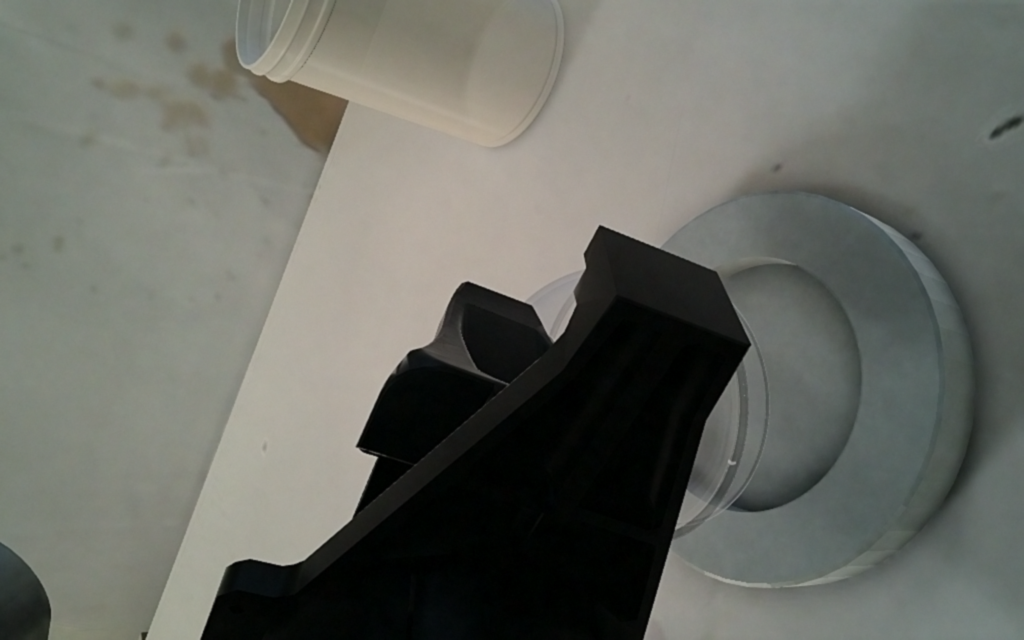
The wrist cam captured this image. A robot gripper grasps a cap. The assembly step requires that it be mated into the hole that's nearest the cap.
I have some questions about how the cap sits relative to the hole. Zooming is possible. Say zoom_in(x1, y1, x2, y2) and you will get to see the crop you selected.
zoom_in(414, 30, 1024, 640)
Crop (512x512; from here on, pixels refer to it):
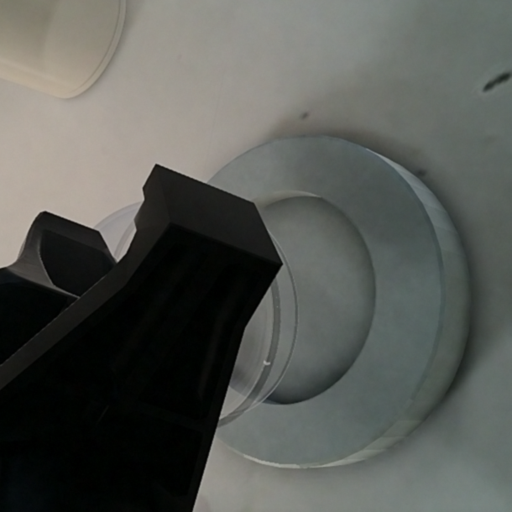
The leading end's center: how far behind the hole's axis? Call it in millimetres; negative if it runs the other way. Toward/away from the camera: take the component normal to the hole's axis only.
+7
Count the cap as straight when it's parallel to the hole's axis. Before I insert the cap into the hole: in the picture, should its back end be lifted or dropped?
Lifted
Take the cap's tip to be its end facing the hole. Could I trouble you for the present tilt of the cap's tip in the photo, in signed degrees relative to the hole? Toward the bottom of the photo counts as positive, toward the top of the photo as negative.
-6°
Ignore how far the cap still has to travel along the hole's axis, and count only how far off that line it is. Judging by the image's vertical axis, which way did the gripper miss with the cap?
Down
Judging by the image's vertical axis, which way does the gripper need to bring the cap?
Up
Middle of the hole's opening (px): (272, 294)
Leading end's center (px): (208, 309)
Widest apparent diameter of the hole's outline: 215 px
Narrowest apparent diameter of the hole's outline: 180 px
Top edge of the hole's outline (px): (289, 190)
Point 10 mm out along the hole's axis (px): (257, 291)
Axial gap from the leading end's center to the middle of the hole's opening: 28 mm
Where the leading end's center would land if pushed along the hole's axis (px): (254, 316)
